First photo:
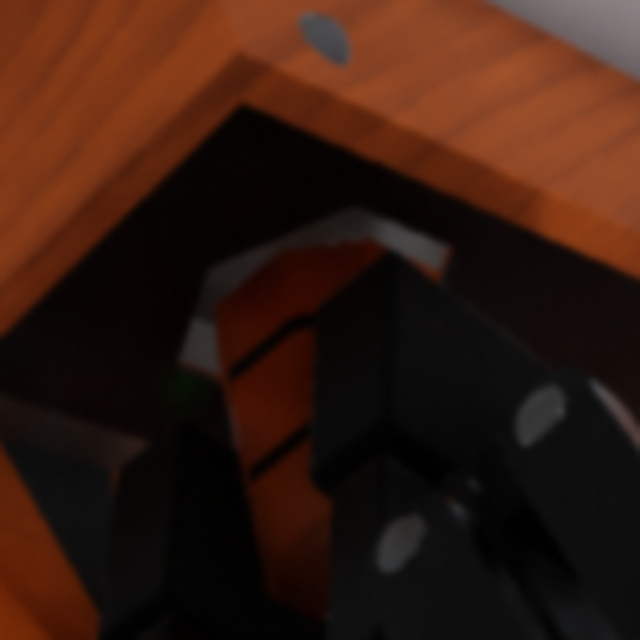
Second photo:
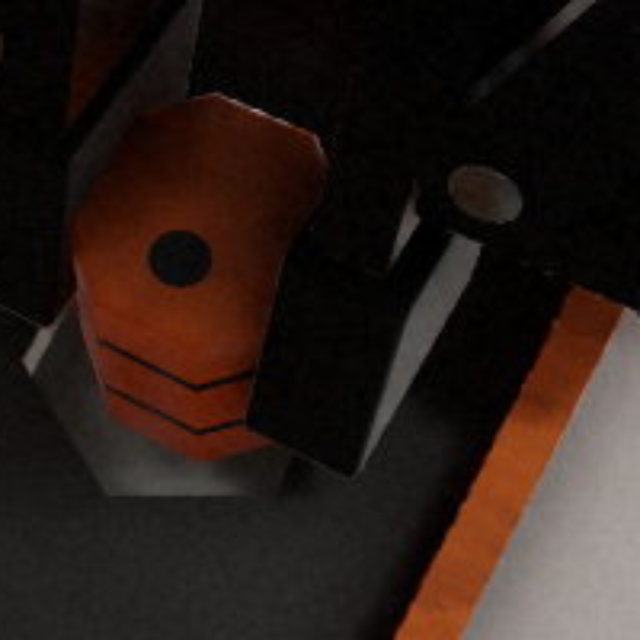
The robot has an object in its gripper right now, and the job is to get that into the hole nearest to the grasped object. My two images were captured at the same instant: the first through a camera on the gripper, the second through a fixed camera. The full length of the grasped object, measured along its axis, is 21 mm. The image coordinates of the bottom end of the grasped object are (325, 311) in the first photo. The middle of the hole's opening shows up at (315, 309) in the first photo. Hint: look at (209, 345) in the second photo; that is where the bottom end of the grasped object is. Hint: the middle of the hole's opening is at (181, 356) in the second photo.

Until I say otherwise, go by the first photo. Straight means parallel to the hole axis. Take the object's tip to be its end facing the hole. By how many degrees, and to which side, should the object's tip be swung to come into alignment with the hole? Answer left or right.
6 degrees, left

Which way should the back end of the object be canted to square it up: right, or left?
It should be canted right.

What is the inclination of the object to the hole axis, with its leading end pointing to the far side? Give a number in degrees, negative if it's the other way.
3

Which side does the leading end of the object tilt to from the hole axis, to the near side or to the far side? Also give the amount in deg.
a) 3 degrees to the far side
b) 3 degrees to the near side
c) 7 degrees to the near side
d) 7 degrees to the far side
a

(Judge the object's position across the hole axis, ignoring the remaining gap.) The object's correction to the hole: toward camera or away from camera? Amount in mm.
Away from camera, 1.7 mm.

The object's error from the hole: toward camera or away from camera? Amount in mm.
Toward camera, 1.7 mm.
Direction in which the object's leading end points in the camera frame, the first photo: [-0.18, -0.75, 0.64]
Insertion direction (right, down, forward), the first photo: [-0.30, -0.74, 0.60]
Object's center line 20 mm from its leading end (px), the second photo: (205, 222)
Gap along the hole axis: 1.6 mm
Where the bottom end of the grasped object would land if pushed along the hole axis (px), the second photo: (209, 351)
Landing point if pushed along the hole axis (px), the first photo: (317, 293)
